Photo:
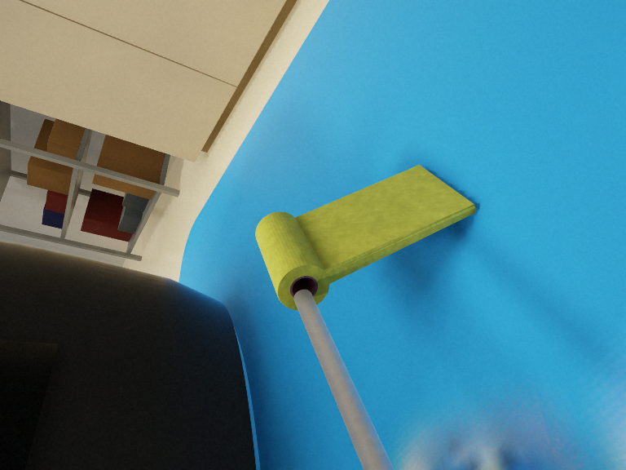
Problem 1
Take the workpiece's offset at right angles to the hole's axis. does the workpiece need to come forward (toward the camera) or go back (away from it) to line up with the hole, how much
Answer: forward, 1.6 mm

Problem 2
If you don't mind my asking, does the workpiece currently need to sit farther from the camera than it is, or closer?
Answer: closer

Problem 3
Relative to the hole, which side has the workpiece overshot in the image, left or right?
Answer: Left

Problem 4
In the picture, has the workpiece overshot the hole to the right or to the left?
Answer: It has overshot to the left.

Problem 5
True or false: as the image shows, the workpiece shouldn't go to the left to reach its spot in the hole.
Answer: True
